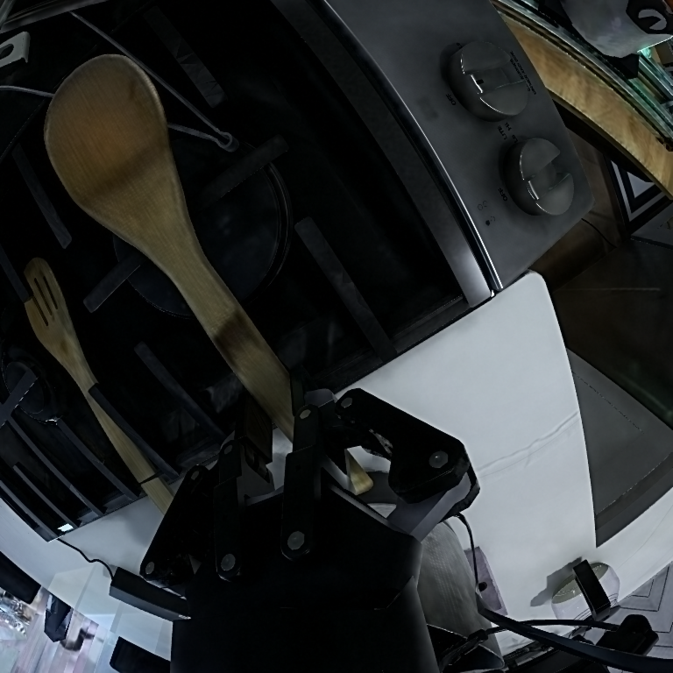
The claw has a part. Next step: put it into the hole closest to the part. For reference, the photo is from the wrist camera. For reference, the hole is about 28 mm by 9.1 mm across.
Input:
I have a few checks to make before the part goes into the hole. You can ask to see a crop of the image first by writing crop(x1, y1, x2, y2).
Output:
crop(300, 440, 530, 670)
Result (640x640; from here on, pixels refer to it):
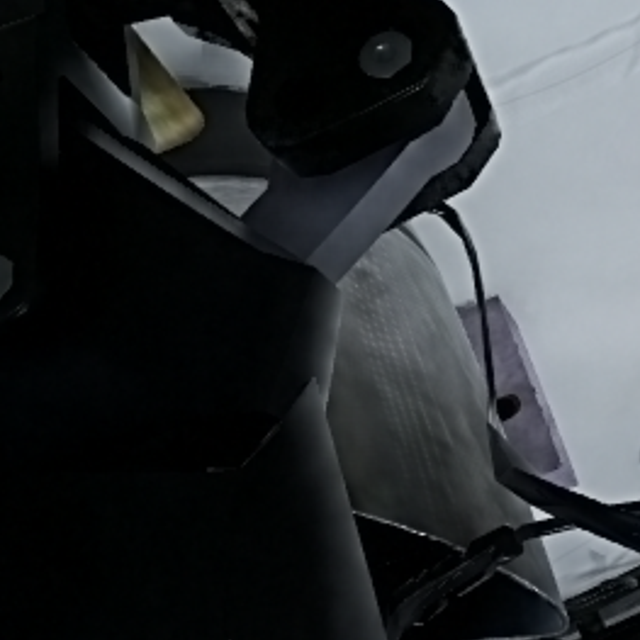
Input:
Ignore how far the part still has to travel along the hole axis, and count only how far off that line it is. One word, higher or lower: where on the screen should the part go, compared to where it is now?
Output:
lower
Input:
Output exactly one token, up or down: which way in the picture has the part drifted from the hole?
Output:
up
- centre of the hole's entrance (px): (479, 418)
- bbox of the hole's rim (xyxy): [445, 398, 514, 438]
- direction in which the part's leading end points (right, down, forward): [0.47, 0.78, 0.42]
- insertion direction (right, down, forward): [0.53, 0.78, 0.33]
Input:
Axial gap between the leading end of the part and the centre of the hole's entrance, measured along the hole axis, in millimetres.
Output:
Hard to tell at this size: roughly 197 to 239 mm. A closer look would settle it.
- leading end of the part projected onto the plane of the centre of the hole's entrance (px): (426, 412)
